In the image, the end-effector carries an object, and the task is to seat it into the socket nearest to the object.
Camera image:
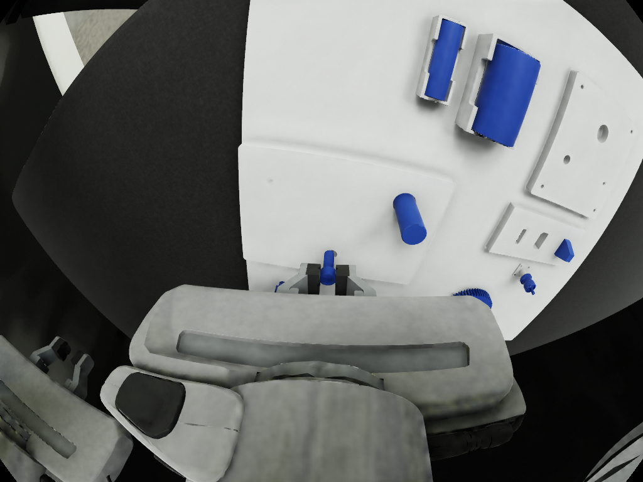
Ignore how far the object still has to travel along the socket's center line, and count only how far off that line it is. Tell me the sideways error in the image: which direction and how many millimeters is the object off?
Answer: Left, 1.8 mm
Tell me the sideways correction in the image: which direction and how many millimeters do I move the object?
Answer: Right, 1.8 mm
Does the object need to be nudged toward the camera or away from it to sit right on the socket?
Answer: Away from it
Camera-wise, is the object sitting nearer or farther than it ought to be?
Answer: nearer
